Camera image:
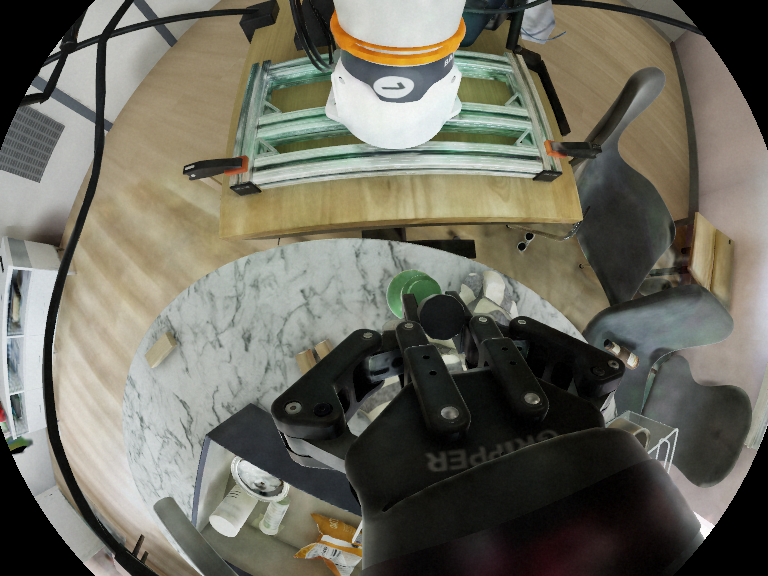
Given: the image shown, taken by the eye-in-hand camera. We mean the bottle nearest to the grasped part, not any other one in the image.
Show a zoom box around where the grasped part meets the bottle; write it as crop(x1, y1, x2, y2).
crop(380, 260, 500, 380)
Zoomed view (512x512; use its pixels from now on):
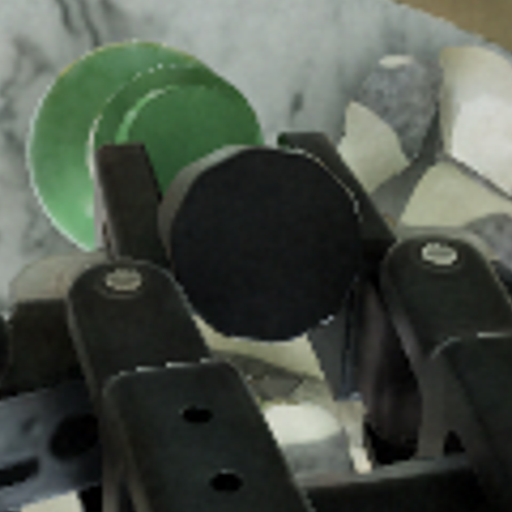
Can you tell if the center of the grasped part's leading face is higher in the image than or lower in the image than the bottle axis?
Lower
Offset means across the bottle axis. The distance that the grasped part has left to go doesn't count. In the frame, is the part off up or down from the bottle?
down
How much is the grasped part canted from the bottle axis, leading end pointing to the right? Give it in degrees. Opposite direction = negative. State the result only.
-0.4
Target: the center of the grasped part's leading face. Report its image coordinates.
[243, 237]
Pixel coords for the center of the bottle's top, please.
[192, 152]
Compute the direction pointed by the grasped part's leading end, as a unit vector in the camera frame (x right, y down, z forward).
[0.00, 0.02, 1.00]
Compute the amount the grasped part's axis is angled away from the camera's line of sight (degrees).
11.6°
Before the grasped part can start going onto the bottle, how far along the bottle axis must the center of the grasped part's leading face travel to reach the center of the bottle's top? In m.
Unclear from nearly end-on: about 0.0220 to 0.0410 m. A side view would settle it.
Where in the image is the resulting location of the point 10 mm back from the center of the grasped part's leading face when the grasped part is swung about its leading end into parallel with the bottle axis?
[258, 243]
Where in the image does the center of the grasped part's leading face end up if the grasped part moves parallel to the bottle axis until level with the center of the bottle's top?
[208, 223]
